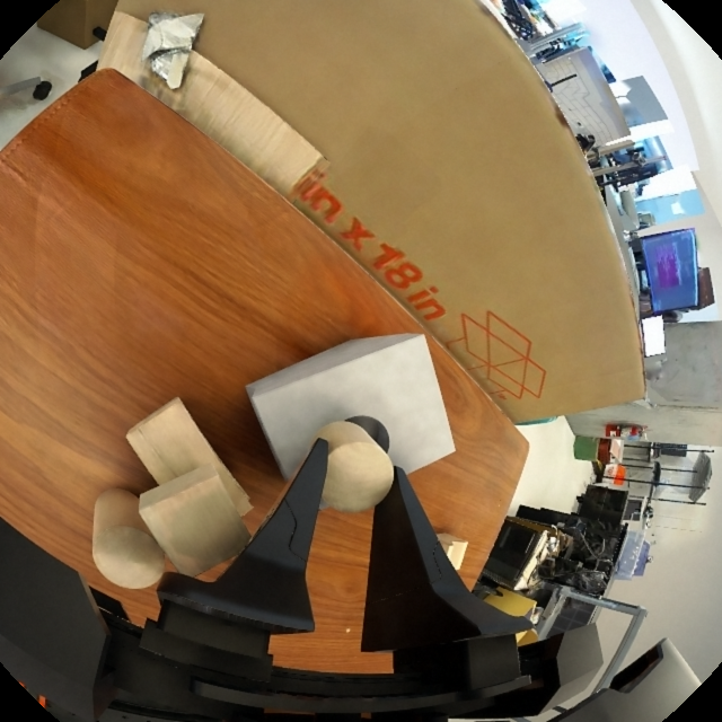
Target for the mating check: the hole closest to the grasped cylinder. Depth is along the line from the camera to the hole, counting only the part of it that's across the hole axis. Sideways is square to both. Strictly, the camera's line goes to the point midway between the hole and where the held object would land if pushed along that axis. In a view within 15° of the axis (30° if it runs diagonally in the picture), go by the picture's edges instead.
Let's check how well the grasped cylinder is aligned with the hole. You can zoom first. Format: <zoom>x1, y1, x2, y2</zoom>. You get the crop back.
<zoom>280, 320, 460, 500</zoom>
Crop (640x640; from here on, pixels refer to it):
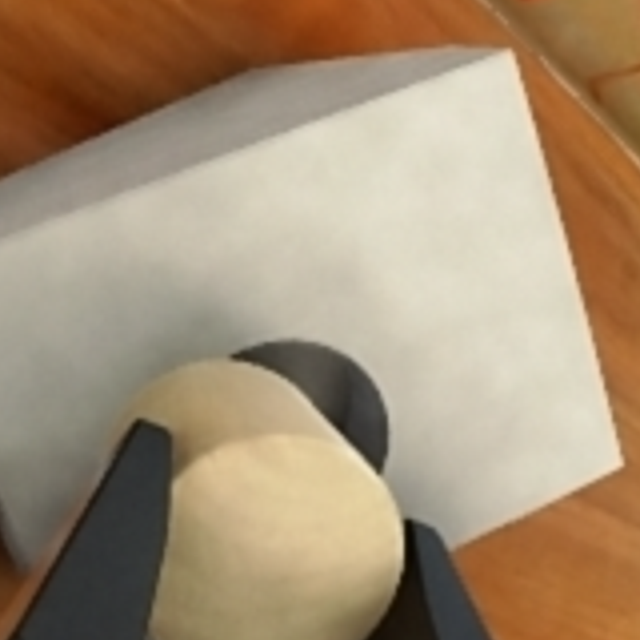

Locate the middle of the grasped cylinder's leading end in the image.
[215, 468]

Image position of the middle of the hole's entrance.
[283, 446]

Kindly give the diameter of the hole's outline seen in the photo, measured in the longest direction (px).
222 px

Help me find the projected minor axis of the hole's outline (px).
200 px

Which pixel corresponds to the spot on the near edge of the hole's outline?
[230, 355]

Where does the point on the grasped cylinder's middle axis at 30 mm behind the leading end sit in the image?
[274, 566]

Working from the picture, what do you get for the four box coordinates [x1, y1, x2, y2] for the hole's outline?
[172, 340, 389, 546]

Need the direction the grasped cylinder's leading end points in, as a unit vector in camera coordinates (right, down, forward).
[-0.26, -0.07, 0.96]

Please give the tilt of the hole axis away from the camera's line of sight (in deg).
24°

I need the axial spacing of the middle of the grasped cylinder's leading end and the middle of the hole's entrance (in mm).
8.1 mm

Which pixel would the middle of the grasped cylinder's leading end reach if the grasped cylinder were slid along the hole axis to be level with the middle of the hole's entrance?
[205, 447]

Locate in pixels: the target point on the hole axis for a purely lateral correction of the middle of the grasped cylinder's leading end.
[297, 468]

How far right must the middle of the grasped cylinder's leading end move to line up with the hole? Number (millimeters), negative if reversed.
9.1

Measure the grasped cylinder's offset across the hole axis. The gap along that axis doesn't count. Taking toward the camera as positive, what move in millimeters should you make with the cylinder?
-5.7 mm

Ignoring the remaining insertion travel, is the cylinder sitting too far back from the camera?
No.

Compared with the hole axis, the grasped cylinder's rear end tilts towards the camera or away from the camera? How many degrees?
Towards, 1°

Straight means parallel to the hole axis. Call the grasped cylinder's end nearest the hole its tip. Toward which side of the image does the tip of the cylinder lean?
Left

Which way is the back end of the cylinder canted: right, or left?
It's canted right.
